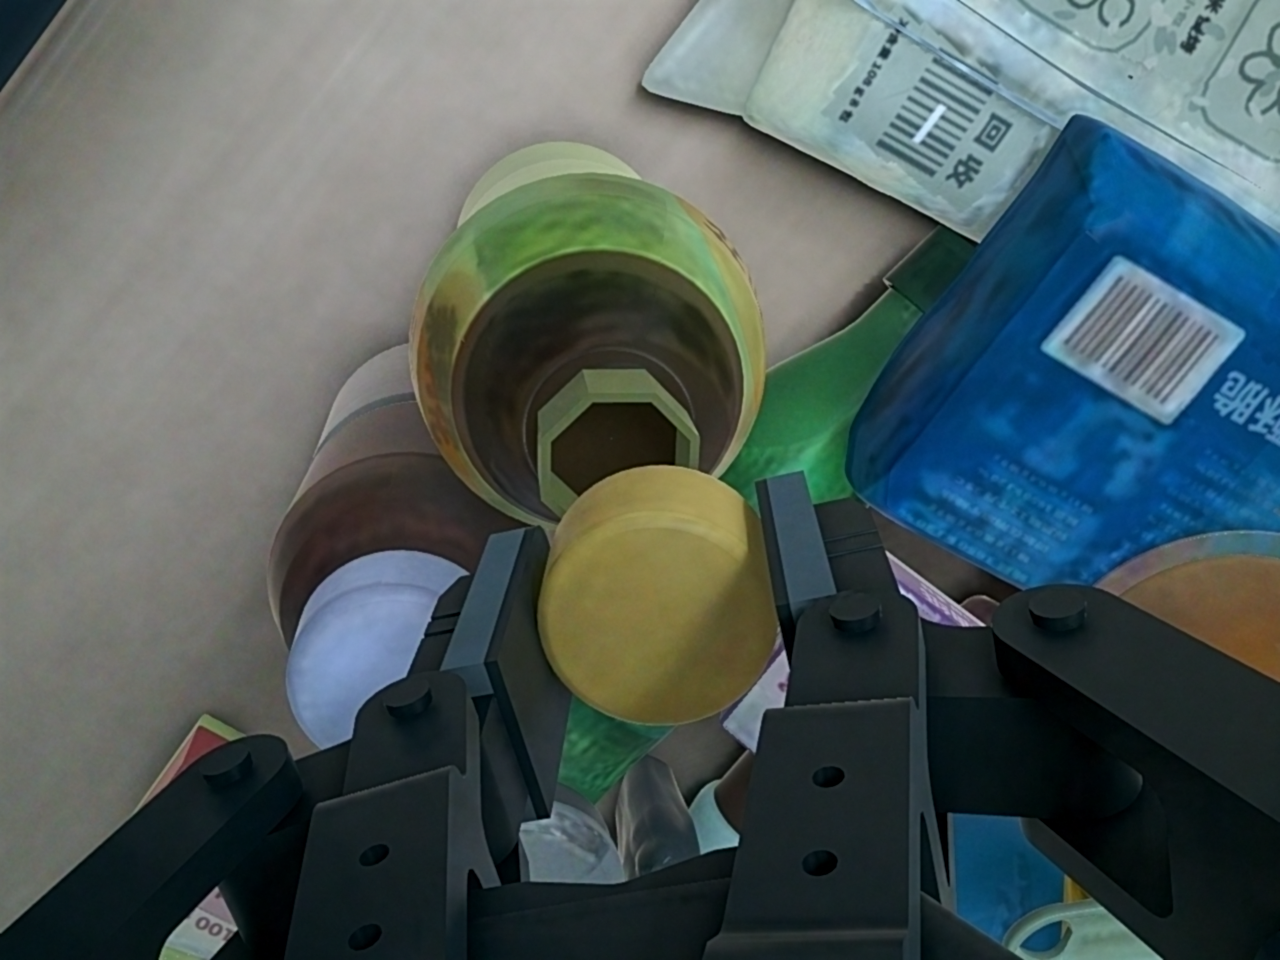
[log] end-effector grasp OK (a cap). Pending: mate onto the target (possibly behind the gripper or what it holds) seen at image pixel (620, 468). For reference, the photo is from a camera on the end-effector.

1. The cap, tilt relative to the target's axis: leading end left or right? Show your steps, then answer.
Leading end at (662, 567)
10 mm back along its center line: (659, 601)
If it were straight, that would be at (672, 600)
The difference has a component of 12.9 px left
At about 7.74 px/mm, that's 12.9 / 7.74 = 1.7 mm
Its rear end leans asin(1.7 / 10) = 10° that way, so its leading end points right
Final answer: right

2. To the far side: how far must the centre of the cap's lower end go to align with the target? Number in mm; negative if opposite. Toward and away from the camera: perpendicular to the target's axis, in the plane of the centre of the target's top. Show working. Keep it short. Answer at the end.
Leading end at (662, 567), target at (620, 468)
Gap along the axis ≈ 20.5 mm
Pushed straight on, it lands at (644, 510)
Its miss has a component of 46.9 px to the far side
Scale that way ≈ 6.08 px/mm
Offset = 46.9 / 6.08 = 7.7 mm
Final answer: -7.7
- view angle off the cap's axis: 26 deg
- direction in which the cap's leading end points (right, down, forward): [0.05, -0.38, 0.93]
